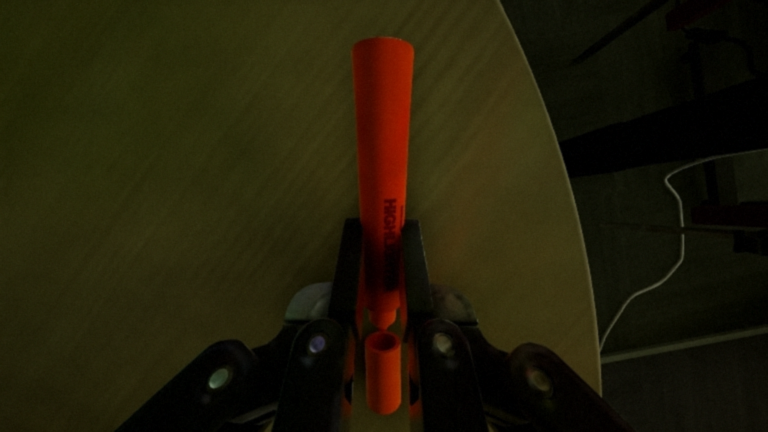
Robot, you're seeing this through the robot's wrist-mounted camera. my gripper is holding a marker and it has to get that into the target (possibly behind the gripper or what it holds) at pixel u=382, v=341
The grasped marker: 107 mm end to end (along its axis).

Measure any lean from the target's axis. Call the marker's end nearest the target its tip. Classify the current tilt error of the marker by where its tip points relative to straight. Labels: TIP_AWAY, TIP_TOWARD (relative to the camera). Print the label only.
TIP_AWAY
